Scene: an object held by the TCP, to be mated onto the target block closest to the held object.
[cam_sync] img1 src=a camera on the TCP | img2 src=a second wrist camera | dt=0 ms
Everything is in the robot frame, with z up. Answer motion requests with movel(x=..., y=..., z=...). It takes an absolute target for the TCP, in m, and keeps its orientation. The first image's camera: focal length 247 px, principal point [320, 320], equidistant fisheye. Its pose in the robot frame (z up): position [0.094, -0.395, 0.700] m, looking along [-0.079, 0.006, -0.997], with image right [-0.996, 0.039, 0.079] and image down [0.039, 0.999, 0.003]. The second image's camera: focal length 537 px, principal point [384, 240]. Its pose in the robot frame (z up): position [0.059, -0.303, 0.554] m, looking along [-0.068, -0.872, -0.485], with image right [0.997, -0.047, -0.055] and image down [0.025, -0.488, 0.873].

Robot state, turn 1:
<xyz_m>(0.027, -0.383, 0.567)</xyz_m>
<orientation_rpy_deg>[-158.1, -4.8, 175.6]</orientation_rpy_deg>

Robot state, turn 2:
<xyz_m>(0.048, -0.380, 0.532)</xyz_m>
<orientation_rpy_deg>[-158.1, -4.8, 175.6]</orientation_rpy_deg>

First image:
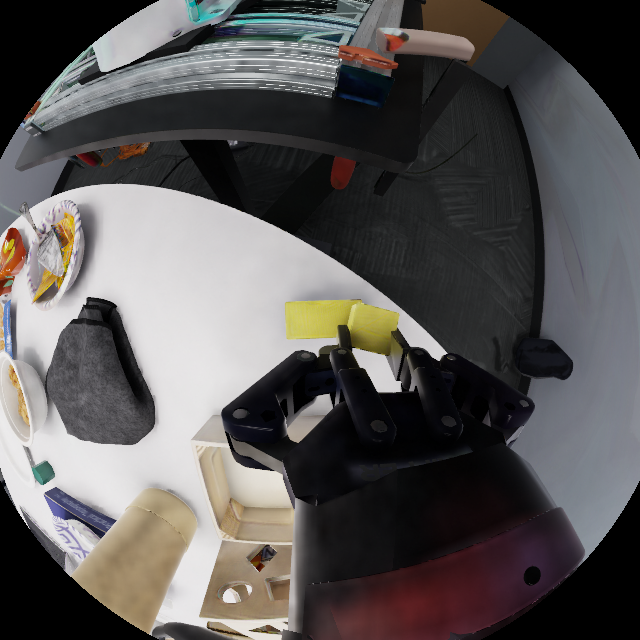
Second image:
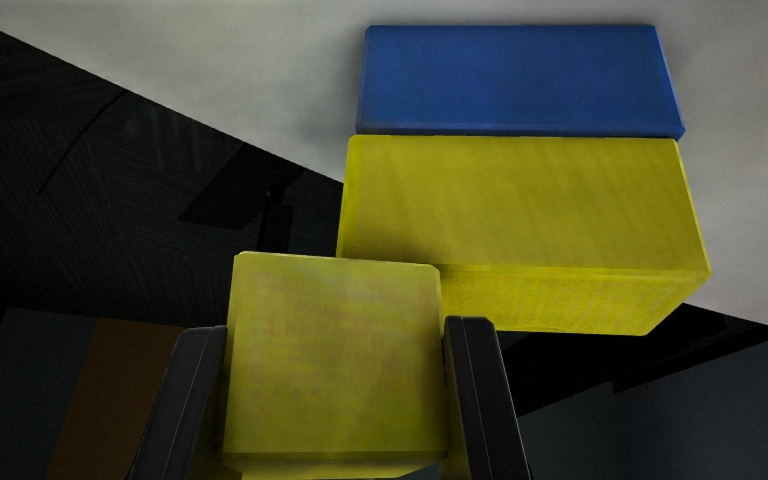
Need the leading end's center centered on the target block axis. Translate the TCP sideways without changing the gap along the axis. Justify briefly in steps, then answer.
Now at (0.048, -0.380, 0.532)
Move by (0.031, -0.008, 0.000)
x: 0.048 + 0.031 = 0.079
y: -0.380 - 0.008 = -0.388
z: 0.532 + 0.000 = 0.532
Final answer: movel(x=0.079, y=-0.388, z=0.532)

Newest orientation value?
[-158.1, -4.8, 175.6]

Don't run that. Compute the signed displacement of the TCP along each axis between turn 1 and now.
(0.021, 0.003, -0.035)
